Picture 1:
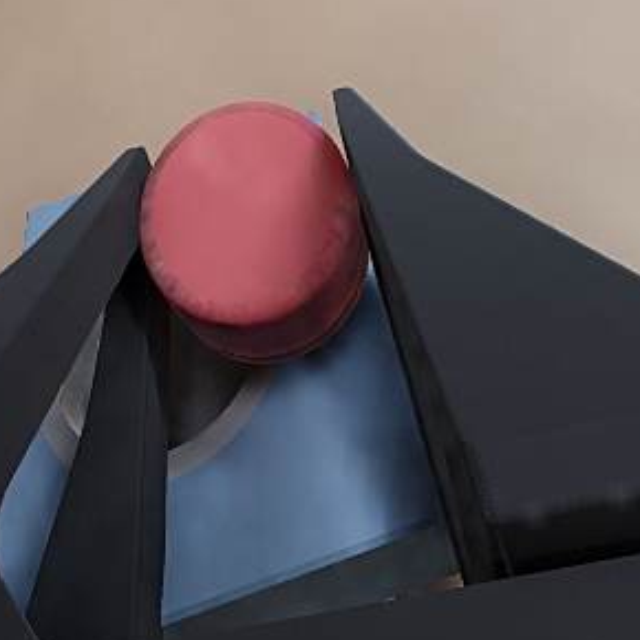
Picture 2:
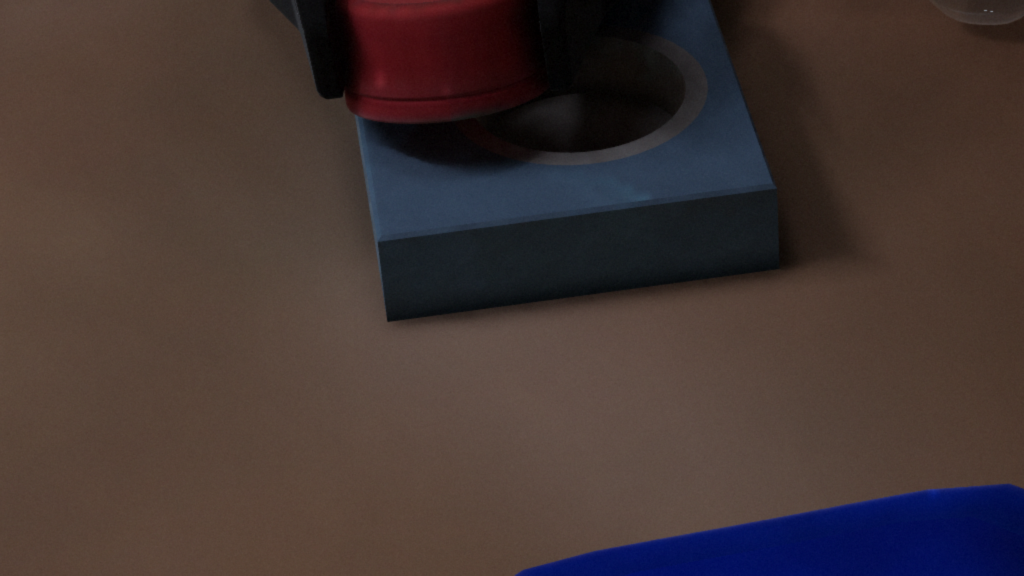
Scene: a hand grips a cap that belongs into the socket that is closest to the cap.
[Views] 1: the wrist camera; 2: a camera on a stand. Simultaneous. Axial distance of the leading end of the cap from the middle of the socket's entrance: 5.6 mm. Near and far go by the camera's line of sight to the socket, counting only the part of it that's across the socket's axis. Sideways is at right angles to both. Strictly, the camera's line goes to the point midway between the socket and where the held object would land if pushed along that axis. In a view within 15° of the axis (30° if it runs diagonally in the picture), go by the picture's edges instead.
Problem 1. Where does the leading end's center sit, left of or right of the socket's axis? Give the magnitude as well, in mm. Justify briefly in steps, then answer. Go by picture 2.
Leading end at (450, 91), socket at (577, 92)
Gap along the axis ≈ 5.6 mm
Pushed straight in, it lands at (453, 121)
Its miss has a component of 126.6 px left
Scale that way ≈ 6.43 px/mm
Offset = 126.6 / 6.43 = 19.7 mm
Answer: 19.7 mm left

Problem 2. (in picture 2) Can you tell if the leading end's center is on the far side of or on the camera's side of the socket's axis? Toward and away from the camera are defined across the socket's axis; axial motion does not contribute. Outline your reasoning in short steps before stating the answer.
Picture 2: leading end at (450, 91), socket at (577, 92)
Picture 1: leading end at (266, 243), socket at (159, 329)
Let g be the gap along the axis, d the offset away from picture 2's camera, and s the offset to the right in picture 2
s ≈ -19.7 mm
In picture 2 it looks 1.7 mm out along the axis: 0.85 g + 0.53 d + 0.01 s = 1.7
In picture 1 it looks -1.0 mm out along the axis: 0.59 g - 0.7 d + 0.4 s = -1.0
Solving: g = 5.5 mm, d = -5.2 mm
Answer: camera's side

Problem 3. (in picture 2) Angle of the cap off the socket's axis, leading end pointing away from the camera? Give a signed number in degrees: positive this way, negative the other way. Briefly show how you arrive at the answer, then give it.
Leading end at (450, 91)
10 mm back along its center line: (441, 28)
If it were straight, that would be at (444, 35)
The difference has a component of 8.9 px away from the camera
At about 3.39 px/mm, that's 8.9 / 3.39 = 2.6 mm
Its upper end leans asin(2.6 / 10) = 15° that way, so its leading end points towards the camera
Answer: -15

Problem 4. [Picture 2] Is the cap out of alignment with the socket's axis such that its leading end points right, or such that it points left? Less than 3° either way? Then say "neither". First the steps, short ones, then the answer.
Leading end at (450, 91)
10 mm back along its center line: (441, 28)
If it were straight, that would be at (444, 35)
The difference has a component of 2.4 px left
At about 6.56 px/mm, that's 2.4 / 6.56 = 0.4 mm
Its upper end leans asin(0.4 / 10) = 2° that way, so its leading end points right
Answer: neither
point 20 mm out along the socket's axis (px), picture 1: (111, 252)
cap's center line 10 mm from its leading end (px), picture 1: (253, 219)
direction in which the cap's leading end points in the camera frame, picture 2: [0.12, 0.93, 0.35]
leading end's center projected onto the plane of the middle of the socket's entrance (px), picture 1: (276, 264)
